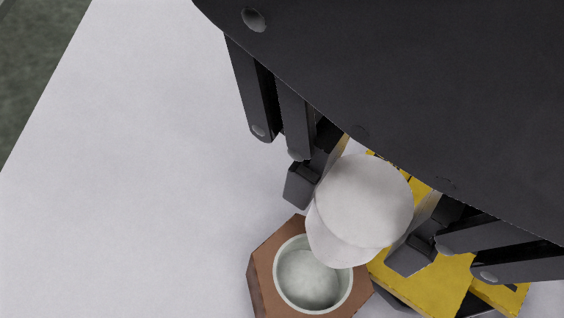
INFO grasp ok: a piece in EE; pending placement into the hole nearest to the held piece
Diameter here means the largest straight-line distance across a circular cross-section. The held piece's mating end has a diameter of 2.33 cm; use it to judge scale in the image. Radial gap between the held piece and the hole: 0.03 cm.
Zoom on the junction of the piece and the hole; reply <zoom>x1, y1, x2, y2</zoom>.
<zoom>220, 98, 440, 318</zoom>
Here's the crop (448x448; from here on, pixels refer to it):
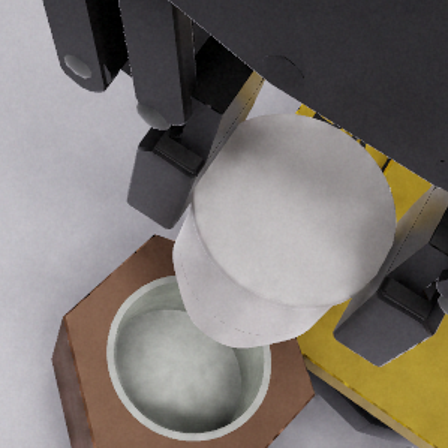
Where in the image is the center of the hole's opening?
(189, 354)
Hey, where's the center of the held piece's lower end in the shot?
(249, 271)
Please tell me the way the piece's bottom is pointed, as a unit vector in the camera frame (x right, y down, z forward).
[-0.11, 0.45, 0.89]
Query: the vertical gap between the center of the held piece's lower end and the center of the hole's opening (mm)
16
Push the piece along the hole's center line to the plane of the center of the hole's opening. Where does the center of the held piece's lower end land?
(225, 304)
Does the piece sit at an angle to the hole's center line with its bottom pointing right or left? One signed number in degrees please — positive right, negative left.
1.2
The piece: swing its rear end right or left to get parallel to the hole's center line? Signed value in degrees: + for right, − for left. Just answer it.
1.2
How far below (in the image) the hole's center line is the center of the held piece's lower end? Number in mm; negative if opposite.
-8
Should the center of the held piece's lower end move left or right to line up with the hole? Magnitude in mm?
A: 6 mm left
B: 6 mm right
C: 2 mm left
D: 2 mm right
A
